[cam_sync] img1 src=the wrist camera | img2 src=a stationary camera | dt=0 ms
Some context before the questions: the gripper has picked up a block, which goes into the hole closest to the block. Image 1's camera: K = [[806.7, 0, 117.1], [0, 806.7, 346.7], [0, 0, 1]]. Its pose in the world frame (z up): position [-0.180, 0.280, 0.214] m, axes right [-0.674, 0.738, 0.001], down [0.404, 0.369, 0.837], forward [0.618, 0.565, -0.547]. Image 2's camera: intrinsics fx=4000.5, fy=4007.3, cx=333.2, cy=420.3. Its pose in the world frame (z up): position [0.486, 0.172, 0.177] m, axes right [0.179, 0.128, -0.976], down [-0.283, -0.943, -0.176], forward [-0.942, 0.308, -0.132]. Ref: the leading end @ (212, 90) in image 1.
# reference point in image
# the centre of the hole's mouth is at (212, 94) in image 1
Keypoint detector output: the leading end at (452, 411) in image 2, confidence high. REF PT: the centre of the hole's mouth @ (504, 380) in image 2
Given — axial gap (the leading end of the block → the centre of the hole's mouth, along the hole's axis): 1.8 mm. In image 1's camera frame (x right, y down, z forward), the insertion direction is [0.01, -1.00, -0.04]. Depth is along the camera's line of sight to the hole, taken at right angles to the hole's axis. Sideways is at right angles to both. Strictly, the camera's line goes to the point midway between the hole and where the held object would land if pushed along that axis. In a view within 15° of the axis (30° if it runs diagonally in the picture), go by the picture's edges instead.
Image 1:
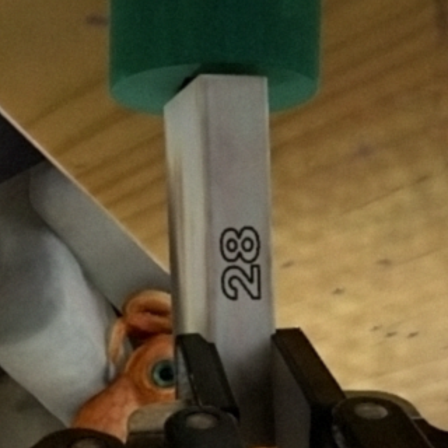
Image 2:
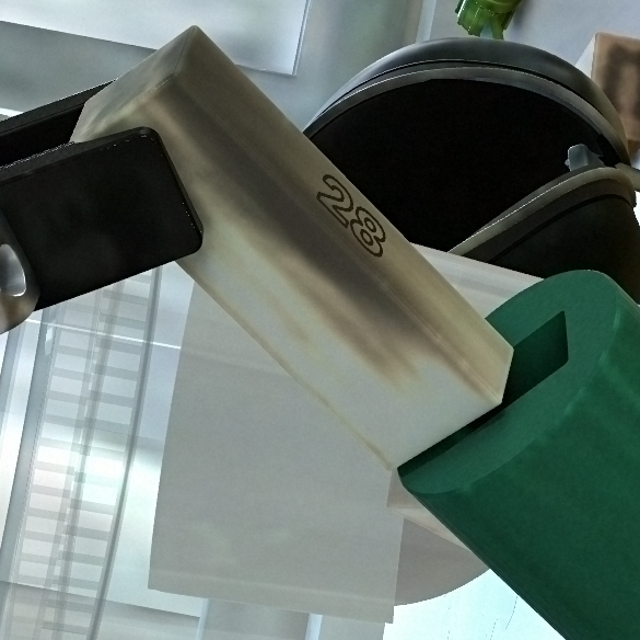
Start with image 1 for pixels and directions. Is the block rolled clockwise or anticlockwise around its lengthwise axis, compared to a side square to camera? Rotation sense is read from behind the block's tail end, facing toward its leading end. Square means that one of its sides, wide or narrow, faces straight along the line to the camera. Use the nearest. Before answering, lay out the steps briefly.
Across its leading end, its midline runs from (179, 90) to (244, 91)
Square to the camera, that would run from (177, 93) to (247, 88)
So it's rolled about 21° clockwise
Final answer: Clockwise

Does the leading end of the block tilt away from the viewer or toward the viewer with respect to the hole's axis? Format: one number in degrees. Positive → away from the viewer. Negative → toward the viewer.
0

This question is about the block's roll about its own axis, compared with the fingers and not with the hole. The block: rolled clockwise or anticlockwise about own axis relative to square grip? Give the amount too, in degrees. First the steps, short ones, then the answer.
Across its leading end, its midline runs from (179, 90) to (244, 91)
Square in the fingers, that would run from (177, 92) to (246, 89)
So it's rolled about 12° clockwise
Final answer: Clockwise, 12 deg

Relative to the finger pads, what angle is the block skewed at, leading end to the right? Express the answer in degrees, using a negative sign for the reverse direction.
1

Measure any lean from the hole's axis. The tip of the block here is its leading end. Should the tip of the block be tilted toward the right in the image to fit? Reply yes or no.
yes

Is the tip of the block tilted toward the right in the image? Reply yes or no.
no

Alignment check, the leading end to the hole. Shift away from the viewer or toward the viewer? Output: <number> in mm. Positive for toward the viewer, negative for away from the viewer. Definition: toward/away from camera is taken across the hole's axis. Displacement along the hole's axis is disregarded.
-9.6

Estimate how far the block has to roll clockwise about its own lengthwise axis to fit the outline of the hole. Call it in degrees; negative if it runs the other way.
-11

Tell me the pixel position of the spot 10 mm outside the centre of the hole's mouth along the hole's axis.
(211, 139)

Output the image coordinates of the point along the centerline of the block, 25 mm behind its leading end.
(216, 209)

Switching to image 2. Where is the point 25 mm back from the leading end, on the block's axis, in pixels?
(348, 307)

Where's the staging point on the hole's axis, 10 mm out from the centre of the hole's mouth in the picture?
(463, 340)

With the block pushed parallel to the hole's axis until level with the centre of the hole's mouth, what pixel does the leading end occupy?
(460, 419)

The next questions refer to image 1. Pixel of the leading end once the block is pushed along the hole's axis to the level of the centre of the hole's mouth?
(212, 82)

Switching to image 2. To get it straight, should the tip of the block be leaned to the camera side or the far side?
Lean it 3° to the far side.

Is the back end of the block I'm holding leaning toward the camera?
No.

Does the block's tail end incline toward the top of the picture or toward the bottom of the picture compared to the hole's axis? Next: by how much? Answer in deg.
Up, 1 deg

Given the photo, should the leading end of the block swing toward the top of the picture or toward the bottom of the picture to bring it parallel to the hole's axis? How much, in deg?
Up, 1 deg
